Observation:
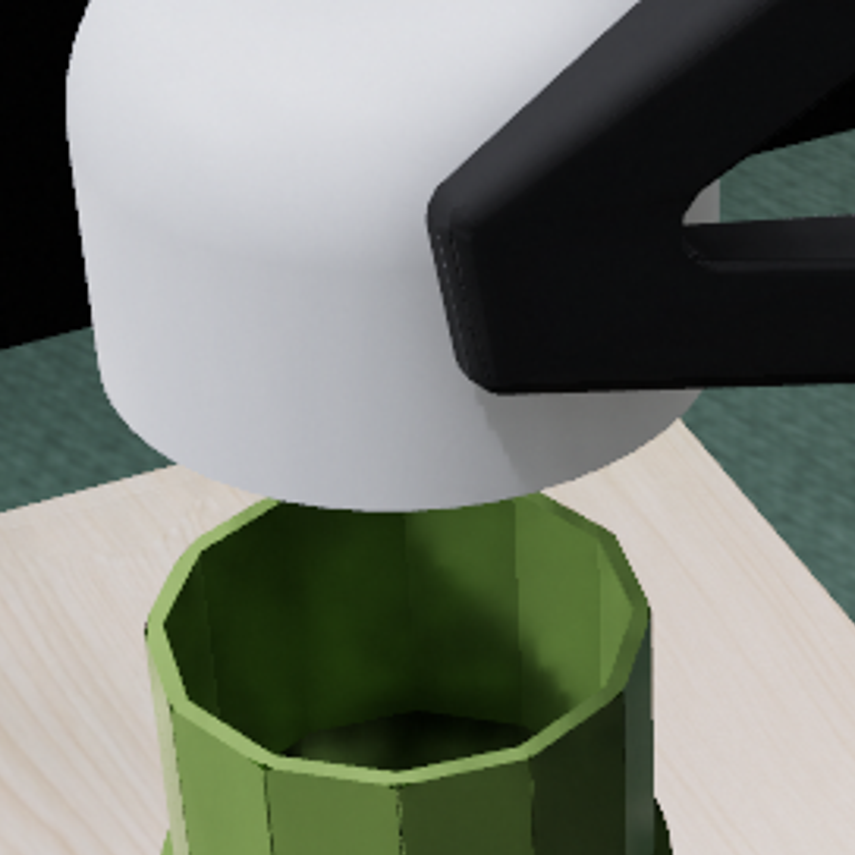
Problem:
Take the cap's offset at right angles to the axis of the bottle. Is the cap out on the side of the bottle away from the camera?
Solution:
Yes
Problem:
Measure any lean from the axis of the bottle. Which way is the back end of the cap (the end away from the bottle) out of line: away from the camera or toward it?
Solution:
Away from the camera
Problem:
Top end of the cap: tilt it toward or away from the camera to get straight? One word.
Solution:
toward
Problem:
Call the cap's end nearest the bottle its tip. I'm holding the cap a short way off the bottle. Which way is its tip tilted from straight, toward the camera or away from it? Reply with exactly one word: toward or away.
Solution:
toward
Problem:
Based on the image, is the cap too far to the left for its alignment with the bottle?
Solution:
No
